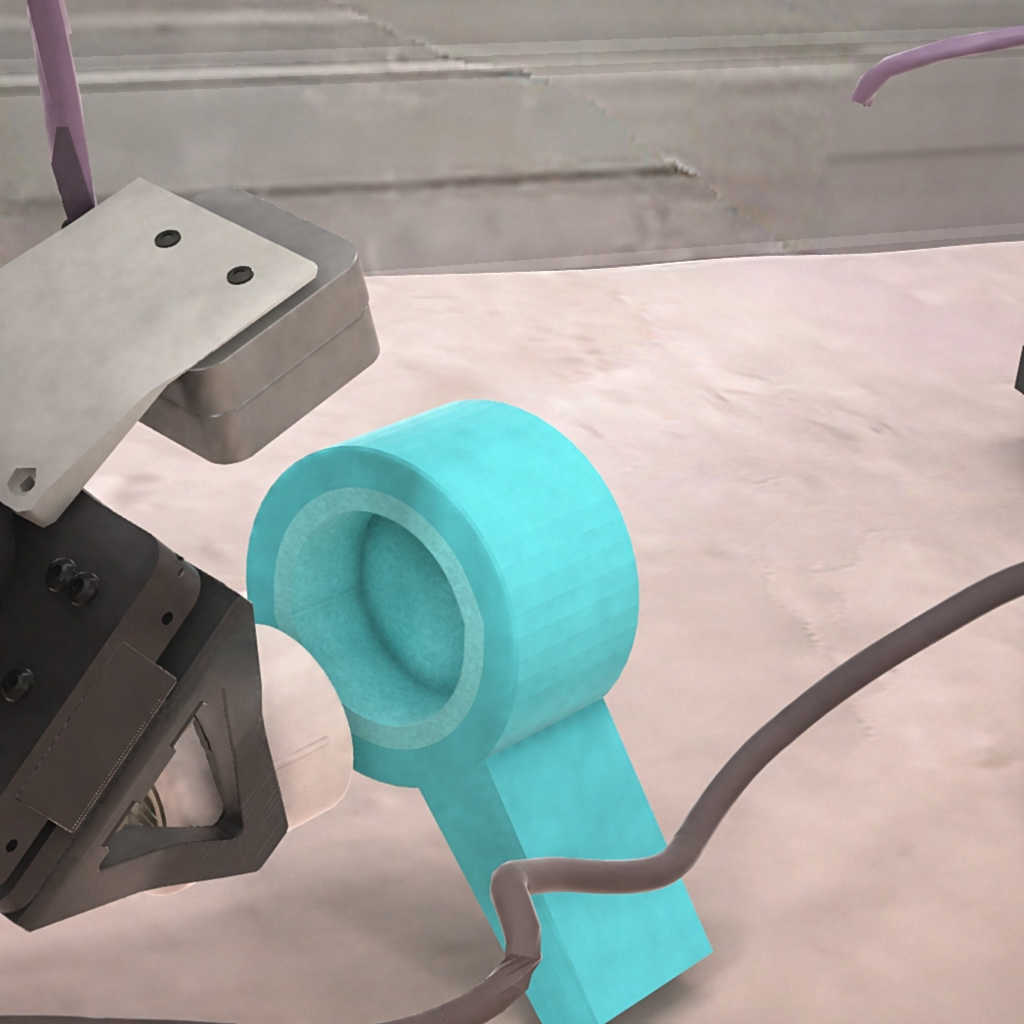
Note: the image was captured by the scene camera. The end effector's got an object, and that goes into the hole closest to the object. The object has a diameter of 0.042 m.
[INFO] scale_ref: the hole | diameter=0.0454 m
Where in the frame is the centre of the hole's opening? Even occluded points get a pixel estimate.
(376, 619)
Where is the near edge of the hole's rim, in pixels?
(451, 584)
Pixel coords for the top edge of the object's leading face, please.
(243, 625)
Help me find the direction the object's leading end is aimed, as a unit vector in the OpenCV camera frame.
[0.70, -0.33, 0.63]
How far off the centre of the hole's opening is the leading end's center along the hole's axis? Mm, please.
9.4 mm
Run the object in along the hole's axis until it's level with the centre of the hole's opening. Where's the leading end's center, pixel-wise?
(317, 702)
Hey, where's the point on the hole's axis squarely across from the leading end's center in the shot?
(345, 633)
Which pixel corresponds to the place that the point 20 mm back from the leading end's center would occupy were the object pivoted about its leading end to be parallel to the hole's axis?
(220, 747)
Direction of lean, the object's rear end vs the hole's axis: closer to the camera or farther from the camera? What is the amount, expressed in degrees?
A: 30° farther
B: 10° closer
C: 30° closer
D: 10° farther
D
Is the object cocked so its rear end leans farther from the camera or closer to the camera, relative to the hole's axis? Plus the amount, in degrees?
10° farther
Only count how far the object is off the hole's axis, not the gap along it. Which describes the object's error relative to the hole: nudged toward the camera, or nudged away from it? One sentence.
It's nudged away from the camera.
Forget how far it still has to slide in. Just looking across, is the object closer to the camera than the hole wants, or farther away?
farther away
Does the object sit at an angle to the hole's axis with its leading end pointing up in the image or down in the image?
up
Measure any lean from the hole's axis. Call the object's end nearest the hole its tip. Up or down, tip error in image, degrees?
Up 2°
